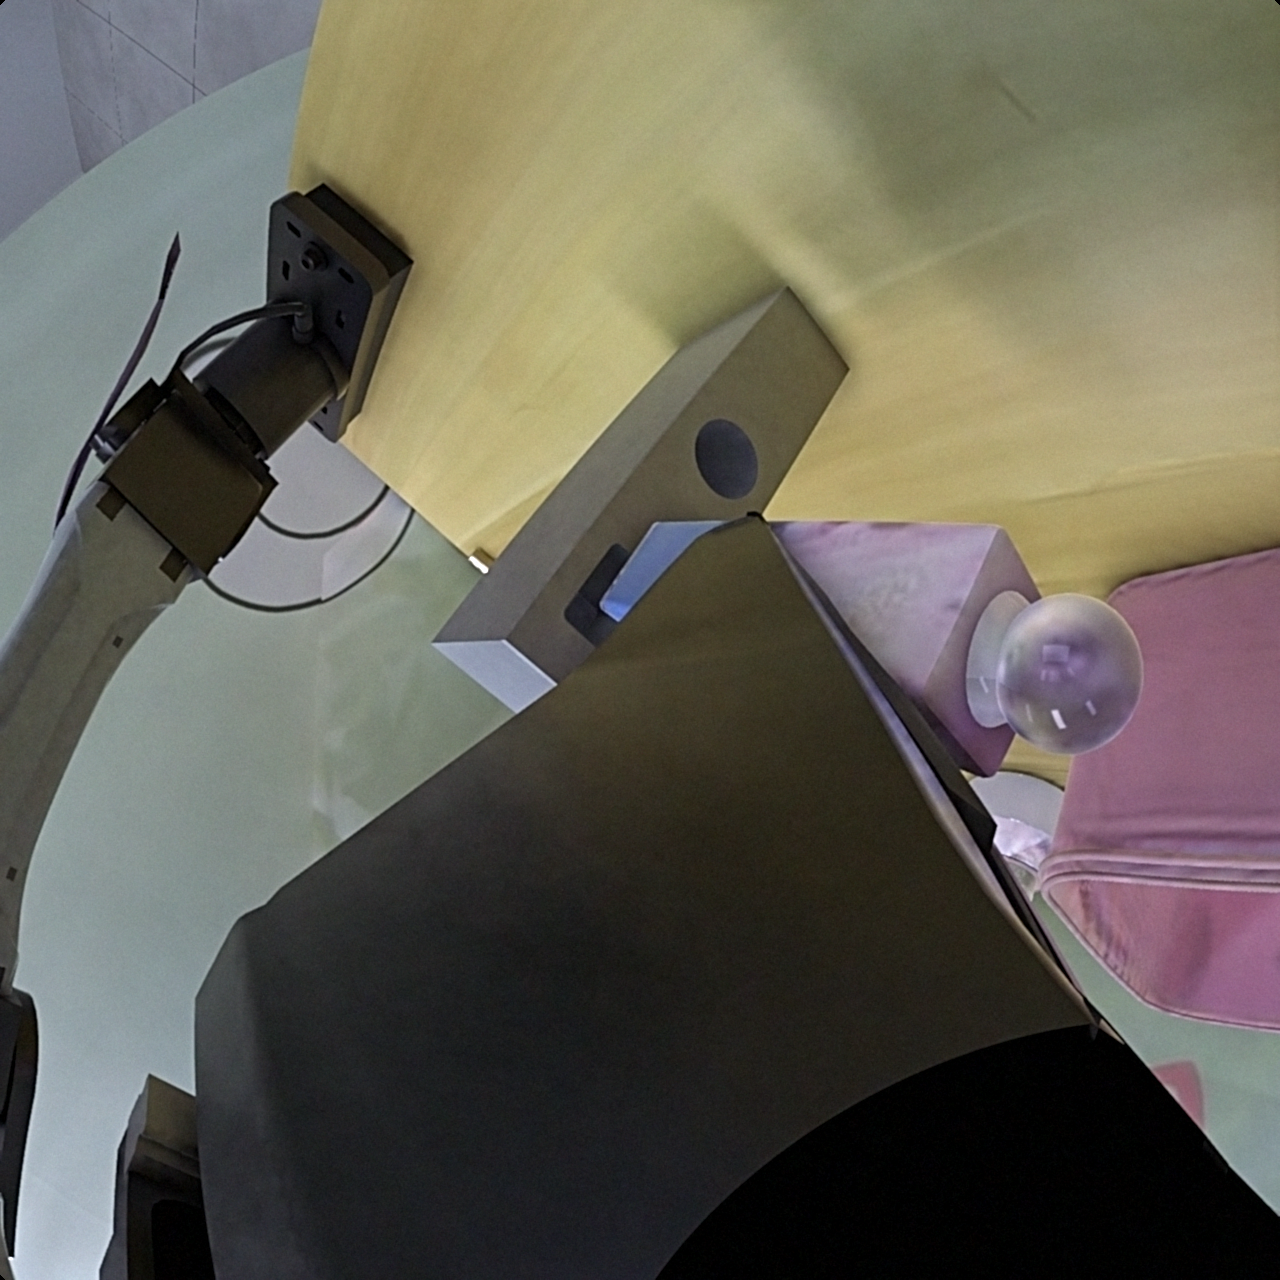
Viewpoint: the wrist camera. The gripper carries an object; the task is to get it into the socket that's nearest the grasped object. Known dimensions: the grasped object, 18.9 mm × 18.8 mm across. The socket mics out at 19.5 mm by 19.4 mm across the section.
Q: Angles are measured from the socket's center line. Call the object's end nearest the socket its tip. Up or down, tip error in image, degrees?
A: Up 9°
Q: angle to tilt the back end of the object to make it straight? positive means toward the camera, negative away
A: -8°
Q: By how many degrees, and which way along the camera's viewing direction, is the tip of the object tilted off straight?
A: 8° away from the camera
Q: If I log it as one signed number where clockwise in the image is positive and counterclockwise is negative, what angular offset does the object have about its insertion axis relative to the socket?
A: -6°
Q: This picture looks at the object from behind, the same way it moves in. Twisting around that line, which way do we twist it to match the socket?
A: Clockwise.
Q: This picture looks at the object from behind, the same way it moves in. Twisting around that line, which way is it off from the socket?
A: Counterclockwise.
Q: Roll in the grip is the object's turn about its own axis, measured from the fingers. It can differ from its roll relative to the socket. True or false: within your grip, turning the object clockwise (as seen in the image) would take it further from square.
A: False
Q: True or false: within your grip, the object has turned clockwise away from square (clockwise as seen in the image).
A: False
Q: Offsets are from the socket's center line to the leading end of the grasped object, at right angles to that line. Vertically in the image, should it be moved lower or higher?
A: Lower
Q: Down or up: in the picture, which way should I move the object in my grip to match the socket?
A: down
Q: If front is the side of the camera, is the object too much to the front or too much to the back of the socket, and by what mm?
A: Too much to the back, 1.3 mm.
